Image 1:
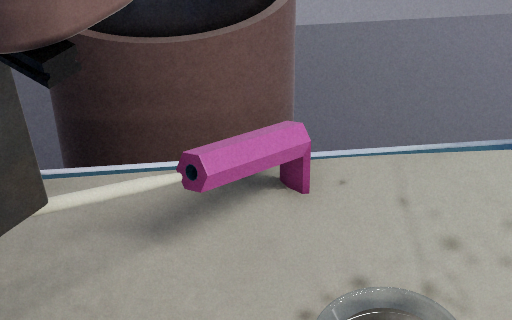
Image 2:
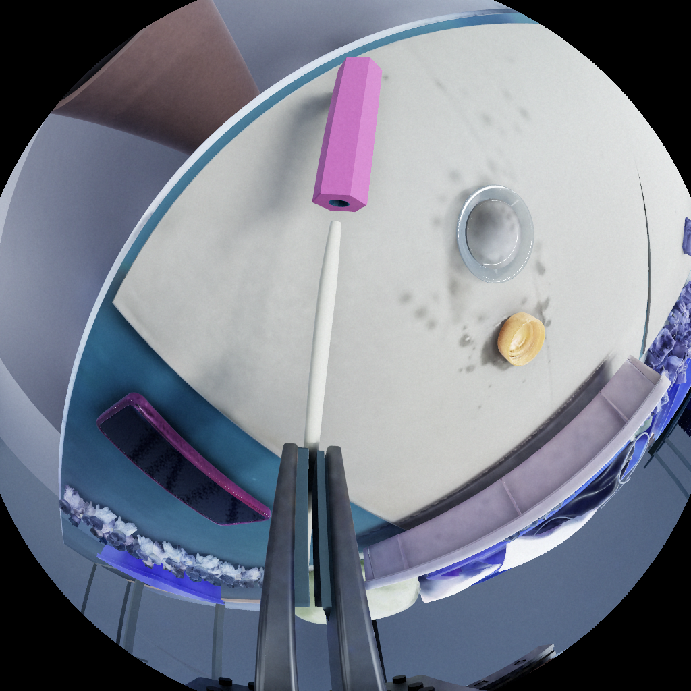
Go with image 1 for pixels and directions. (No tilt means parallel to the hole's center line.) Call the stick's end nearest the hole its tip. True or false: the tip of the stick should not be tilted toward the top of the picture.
False
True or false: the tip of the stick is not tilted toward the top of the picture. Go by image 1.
True
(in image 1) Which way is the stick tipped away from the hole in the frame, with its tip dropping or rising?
dropping
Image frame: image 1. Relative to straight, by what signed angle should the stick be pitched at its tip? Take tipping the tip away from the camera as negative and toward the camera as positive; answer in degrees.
+2°
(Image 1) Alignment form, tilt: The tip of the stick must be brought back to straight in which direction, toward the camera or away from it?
The tip must be brought back 2° toward the camera.
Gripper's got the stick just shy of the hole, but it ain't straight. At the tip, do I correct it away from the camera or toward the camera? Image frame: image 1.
Toward
